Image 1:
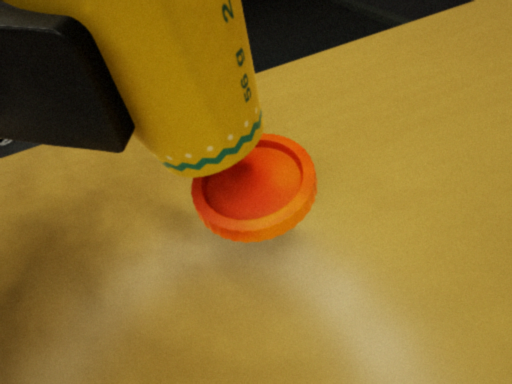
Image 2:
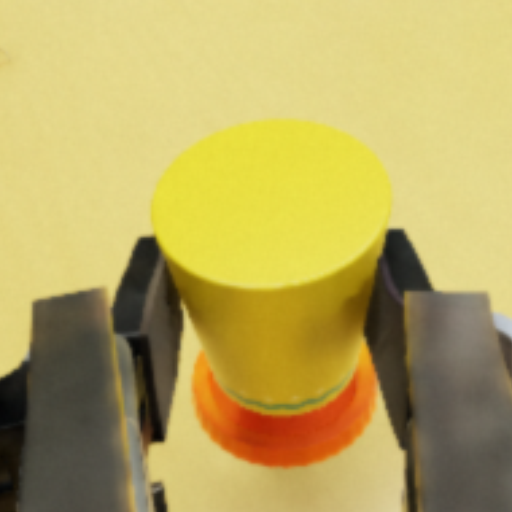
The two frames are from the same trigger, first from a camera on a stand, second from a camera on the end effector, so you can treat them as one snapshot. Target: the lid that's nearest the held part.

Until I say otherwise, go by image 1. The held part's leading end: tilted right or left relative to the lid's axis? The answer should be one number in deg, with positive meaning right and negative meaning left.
4
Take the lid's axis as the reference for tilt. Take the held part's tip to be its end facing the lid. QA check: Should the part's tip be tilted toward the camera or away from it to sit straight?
The tip should be tilted 4° away from the camera.
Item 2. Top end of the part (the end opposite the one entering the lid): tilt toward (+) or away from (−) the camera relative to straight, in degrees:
-4°
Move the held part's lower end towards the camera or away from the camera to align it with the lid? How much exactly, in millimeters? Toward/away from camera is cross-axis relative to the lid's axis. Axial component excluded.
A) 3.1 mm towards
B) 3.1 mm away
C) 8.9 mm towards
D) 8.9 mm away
A
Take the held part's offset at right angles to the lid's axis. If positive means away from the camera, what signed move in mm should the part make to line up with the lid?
-3.1 mm
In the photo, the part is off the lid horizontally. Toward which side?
The left side
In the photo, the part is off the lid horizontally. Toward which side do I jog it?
The right side
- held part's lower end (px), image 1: (212, 137)
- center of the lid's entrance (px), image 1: (250, 174)
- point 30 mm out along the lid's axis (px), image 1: (229, 103)
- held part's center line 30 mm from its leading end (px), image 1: (155, 29)
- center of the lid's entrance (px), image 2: (282, 371)
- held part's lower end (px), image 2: (283, 351)
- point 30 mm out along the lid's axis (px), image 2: (278, 291)
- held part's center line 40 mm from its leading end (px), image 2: (271, 231)
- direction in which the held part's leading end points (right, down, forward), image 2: [0.12, 0.56, 0.82]
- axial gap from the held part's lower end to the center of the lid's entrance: 18.9 mm
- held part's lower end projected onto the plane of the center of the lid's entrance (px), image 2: (285, 398)
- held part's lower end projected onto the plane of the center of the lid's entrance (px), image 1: (228, 175)
